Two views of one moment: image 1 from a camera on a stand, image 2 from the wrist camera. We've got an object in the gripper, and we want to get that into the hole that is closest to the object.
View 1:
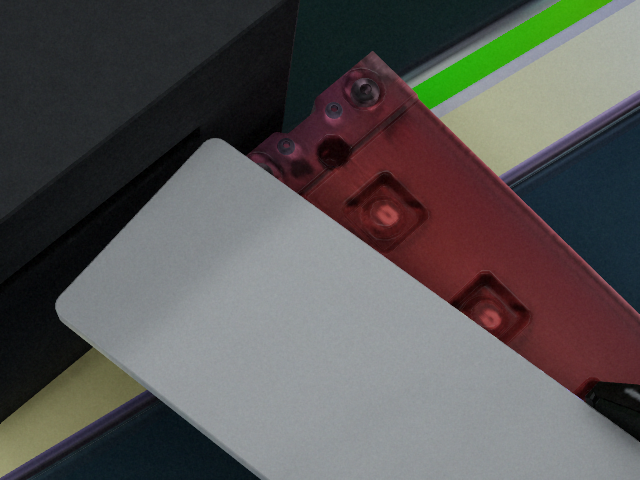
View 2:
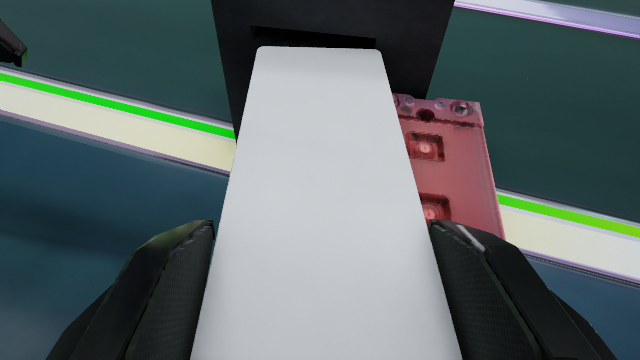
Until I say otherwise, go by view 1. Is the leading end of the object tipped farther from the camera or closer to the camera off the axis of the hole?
Farther

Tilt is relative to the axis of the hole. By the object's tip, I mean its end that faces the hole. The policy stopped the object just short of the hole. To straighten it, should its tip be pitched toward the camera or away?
Its tip should be pitched toward the camera.

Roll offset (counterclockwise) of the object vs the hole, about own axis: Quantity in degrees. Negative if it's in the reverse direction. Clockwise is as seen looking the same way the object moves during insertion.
0

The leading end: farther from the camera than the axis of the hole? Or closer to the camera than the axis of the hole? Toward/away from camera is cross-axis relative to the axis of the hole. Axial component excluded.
Farther

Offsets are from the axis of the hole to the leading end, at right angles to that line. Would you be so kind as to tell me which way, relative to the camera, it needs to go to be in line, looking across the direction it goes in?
Toward the camera

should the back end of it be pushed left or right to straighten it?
left

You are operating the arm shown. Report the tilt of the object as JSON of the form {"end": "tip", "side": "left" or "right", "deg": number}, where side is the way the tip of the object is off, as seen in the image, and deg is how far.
{"end": "tip", "side": "left", "deg": 9}
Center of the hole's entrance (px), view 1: (102, 210)
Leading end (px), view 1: (133, 221)
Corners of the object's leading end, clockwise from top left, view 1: (210, 134), (211, 144), (54, 312), (50, 303)
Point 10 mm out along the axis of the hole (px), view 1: (131, 241)
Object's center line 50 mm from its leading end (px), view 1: (304, 350)
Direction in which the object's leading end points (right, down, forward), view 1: [-0.78, -0.57, 0.27]
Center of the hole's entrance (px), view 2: (312, 39)
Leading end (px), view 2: (319, 52)
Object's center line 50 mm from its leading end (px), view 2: (320, 114)
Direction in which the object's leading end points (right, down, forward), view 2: [-0.01, -0.69, 0.72]
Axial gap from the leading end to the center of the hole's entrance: 6.0 mm
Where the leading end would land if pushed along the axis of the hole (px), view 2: (320, 45)
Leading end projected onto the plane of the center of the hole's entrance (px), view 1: (116, 203)
